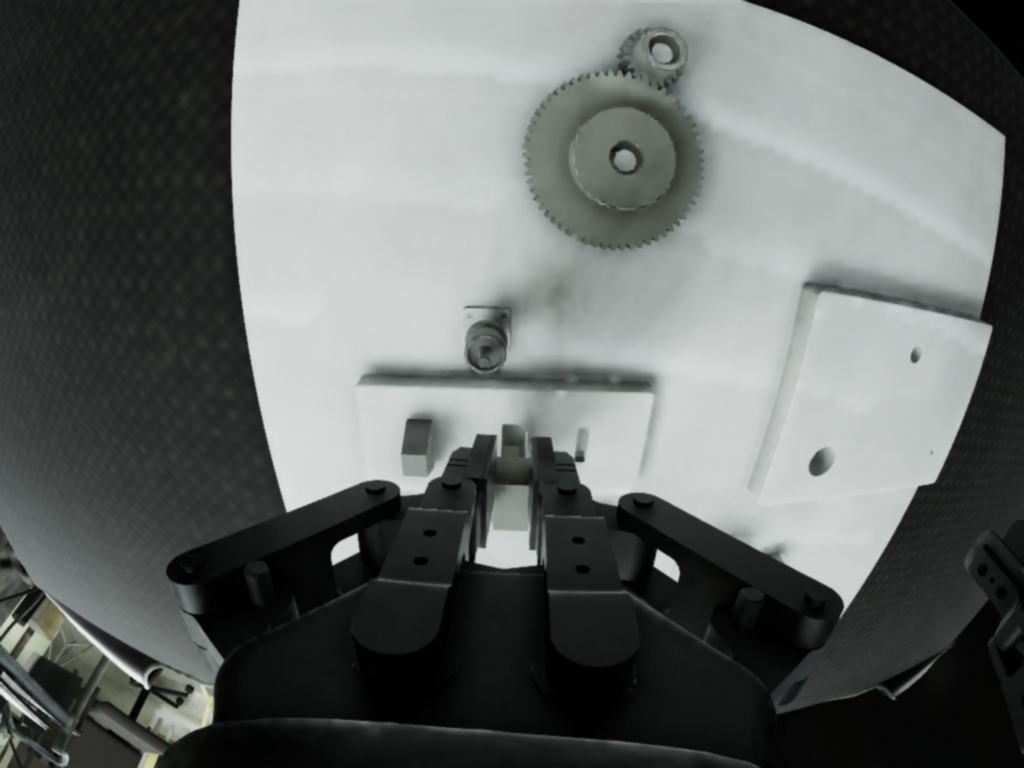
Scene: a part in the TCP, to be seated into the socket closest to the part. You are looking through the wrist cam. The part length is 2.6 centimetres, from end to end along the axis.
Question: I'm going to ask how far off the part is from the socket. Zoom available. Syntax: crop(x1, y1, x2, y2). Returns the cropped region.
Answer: crop(430, 370, 590, 530)
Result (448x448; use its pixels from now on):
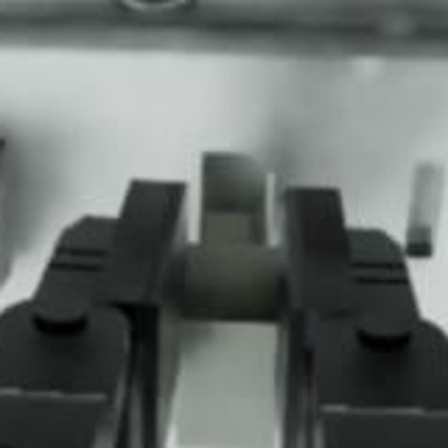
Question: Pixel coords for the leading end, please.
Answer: x=234, y=263
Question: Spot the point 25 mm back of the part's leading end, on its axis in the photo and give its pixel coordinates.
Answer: x=227, y=383
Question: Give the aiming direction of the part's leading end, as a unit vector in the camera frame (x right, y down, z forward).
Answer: [0.04, -0.44, 0.90]
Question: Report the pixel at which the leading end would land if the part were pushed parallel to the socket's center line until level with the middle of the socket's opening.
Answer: x=233, y=229
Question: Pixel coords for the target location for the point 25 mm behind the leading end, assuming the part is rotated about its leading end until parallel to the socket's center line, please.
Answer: x=238, y=378
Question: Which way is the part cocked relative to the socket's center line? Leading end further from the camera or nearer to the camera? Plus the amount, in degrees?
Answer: Nearer, 2 degrees
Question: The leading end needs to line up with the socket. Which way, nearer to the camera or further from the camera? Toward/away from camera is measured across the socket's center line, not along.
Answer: Nearer
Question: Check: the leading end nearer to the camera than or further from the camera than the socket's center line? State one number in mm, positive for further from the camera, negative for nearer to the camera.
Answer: 3.3
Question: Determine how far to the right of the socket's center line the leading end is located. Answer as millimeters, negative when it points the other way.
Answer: -0.6
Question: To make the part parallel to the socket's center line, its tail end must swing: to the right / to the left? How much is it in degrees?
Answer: Right, 3 degrees
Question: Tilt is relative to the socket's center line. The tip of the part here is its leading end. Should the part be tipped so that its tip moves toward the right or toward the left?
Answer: Its tip should move toward the left.
